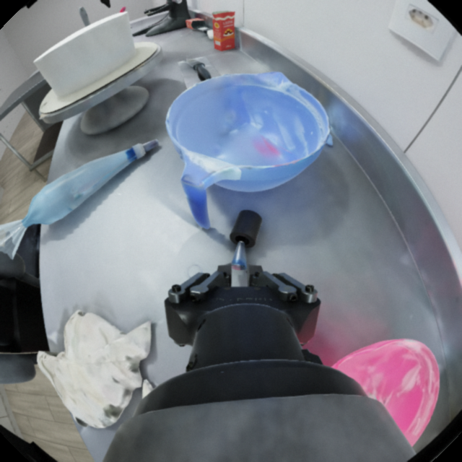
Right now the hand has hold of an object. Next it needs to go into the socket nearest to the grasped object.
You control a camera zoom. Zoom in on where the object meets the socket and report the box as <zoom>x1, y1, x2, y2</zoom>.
<zoom>180, 200, 280, 300</zoom>
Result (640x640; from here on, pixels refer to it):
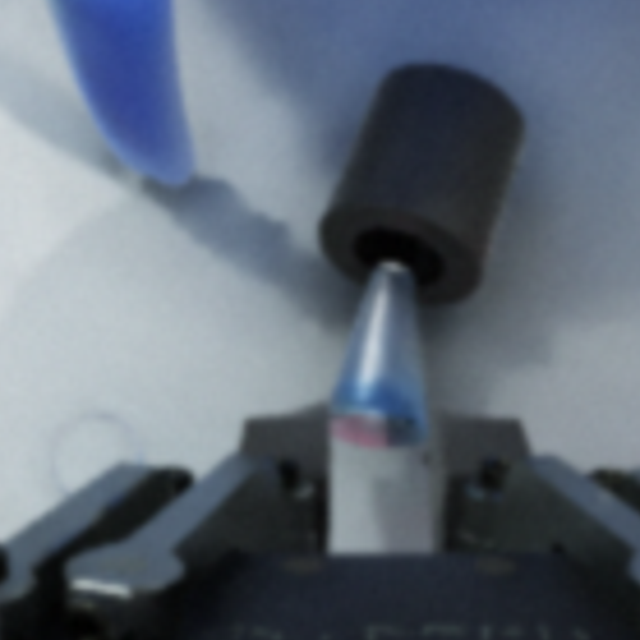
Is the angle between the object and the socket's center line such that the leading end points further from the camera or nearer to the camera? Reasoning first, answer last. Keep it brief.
If it were straight, the object would be seen about 59° from end-on
It's seen about 65° from end-on
Its tail end leans 65 - 59 = 6° further from the camera, so its leading end points nearer to the camera
Final answer: nearer
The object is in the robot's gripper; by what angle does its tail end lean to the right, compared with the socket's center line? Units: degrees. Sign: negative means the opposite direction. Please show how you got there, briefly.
Leading end at [394, 265]
30 mm back along its center line: [375, 428]
If it were straight, that would be at [340, 412]
The difference has a component of 38.8 px to the right
At about 6.06 px/mm, that's 38.8 / 6.06 = 6.4 mm
Its tail end leans asin(6.4 / 30) = 12° that way, so its leading end points to the left
Final answer: 12
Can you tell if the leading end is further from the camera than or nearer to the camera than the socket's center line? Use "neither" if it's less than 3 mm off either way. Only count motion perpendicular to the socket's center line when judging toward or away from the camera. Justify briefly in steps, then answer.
Leading end at [394, 265], socket at [398, 257]
Gap along the axis ≈ 1.7 mm
Pushed straight in, it lands at [396, 257]
Its miss has a component of 0.4 px further from the camera
Scale that way ≈ 2.98 px/mm
Offset = 0.4 / 2.98 = 0.1 mm
Final answer: neither
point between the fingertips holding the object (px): [374, 417]
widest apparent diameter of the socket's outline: 98 px
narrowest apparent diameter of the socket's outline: 51 px
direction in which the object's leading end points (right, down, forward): [0.12, -0.88, 0.46]
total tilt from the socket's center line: 14°
